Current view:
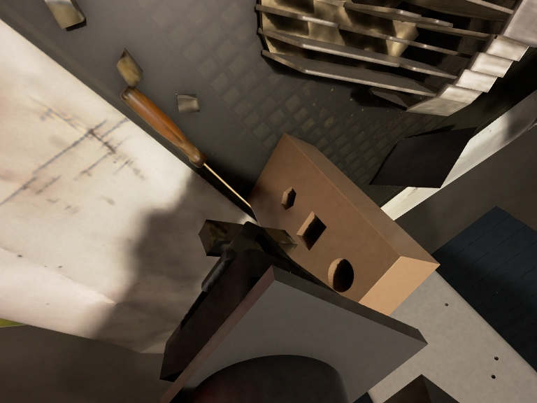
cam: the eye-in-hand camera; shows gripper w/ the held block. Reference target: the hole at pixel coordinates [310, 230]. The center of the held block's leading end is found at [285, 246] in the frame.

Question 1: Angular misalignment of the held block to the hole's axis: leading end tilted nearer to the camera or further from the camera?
Further
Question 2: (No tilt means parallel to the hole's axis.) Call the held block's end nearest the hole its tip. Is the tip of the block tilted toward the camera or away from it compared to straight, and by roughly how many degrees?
Away from the camera, 11°
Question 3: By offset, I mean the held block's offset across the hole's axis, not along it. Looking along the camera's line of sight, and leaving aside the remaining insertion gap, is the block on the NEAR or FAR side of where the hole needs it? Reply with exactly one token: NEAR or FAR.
FAR
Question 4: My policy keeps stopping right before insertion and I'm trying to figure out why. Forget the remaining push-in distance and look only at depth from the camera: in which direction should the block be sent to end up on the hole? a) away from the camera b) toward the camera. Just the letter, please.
b
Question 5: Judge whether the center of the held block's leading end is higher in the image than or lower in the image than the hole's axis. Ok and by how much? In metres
Lower, 0.015 m
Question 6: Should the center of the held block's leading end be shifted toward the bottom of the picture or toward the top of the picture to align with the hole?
Up
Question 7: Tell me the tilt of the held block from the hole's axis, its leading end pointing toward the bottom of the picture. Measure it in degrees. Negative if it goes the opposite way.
-2
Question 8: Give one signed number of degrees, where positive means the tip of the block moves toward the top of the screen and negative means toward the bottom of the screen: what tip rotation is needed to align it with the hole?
-2
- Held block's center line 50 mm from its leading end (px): [231, 240]
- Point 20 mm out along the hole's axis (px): [289, 226]
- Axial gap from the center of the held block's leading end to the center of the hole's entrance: 0.011 m
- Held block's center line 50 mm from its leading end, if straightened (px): [224, 235]
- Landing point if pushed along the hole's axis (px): [296, 248]
